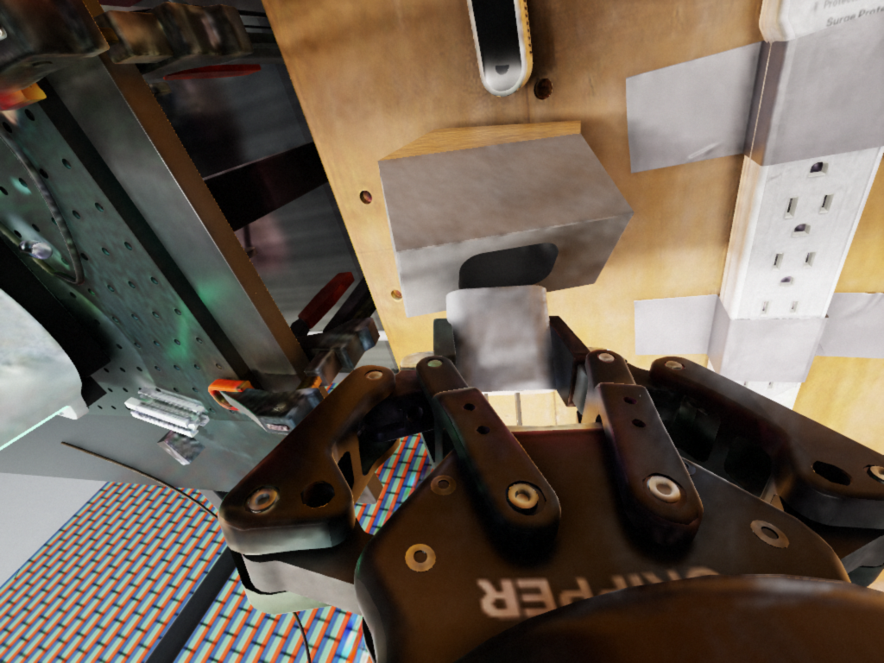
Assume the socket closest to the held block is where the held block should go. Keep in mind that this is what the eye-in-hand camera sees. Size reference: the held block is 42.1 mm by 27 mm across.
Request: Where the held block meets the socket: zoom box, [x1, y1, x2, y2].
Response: [340, 240, 600, 500]
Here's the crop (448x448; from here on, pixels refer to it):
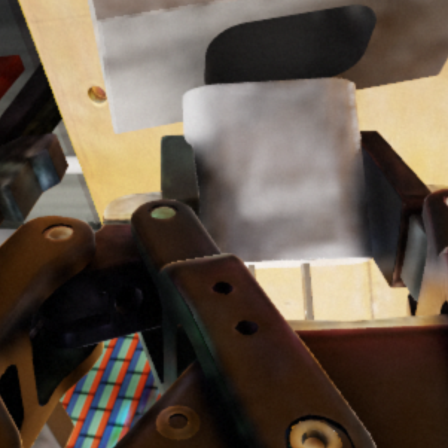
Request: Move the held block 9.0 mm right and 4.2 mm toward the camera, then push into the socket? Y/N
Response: No. Tilt the held block's back end 15° right and 14° toward the camera, pivoting on its leading end. Twist it 6° clockwise, as seen from its back end. Then make that move, and guide it straight in.
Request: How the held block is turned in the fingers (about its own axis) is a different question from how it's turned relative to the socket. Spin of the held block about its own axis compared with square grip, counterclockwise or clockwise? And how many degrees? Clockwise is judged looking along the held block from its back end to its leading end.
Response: 6° counterclockwise
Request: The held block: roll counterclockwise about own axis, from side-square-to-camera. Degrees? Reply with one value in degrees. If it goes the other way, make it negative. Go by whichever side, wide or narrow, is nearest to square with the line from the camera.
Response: -4
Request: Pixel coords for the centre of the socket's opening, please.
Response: [288, 52]
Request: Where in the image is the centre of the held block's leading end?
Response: [266, 98]
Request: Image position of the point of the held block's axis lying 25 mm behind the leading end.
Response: [273, 196]
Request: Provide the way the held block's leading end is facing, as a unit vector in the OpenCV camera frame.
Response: [-0.03, -0.97, 0.22]
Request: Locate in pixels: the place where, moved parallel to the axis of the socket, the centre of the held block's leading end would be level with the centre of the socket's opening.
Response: [258, 74]
